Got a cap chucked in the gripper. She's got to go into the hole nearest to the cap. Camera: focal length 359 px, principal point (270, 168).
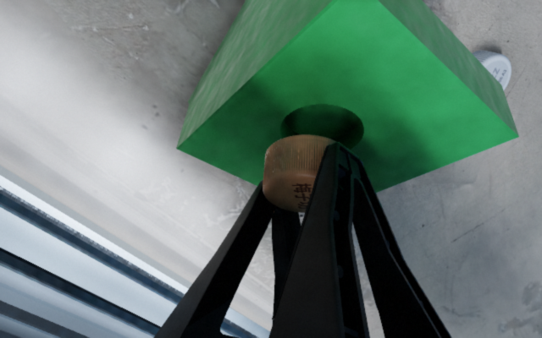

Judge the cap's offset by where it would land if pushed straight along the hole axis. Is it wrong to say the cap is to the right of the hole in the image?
Yes
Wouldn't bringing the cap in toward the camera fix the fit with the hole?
No
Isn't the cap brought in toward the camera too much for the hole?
Yes
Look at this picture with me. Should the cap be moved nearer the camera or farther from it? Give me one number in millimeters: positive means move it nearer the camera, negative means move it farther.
-4 mm
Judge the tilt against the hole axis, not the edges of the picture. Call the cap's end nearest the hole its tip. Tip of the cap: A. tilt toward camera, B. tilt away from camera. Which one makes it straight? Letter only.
B
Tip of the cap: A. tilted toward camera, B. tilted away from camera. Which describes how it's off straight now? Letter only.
A
